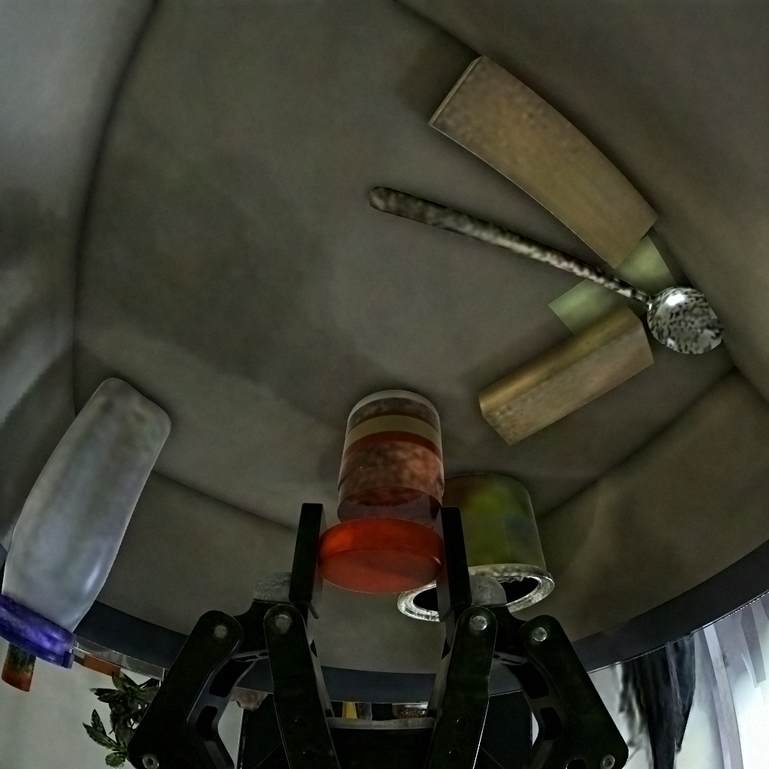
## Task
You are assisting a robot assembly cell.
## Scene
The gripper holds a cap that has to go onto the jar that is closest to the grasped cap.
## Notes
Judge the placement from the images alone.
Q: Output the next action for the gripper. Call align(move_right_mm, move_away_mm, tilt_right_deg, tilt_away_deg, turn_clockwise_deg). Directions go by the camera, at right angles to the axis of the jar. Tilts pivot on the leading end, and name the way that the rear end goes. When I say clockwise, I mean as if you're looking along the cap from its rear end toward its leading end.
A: align(3.1, 2.7, 0, 1, 0)

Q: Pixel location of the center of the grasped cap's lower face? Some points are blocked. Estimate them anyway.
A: (380, 547)

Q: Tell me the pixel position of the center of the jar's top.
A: (389, 515)

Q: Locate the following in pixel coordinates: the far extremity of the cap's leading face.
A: (380, 571)

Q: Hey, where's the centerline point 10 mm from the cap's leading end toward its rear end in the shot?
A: (380, 573)

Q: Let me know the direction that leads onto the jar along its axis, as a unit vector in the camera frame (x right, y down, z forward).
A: [0.01, -0.65, 0.76]

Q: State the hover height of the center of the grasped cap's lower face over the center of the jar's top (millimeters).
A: 15

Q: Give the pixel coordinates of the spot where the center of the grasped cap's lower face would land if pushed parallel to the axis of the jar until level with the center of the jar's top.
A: (381, 511)
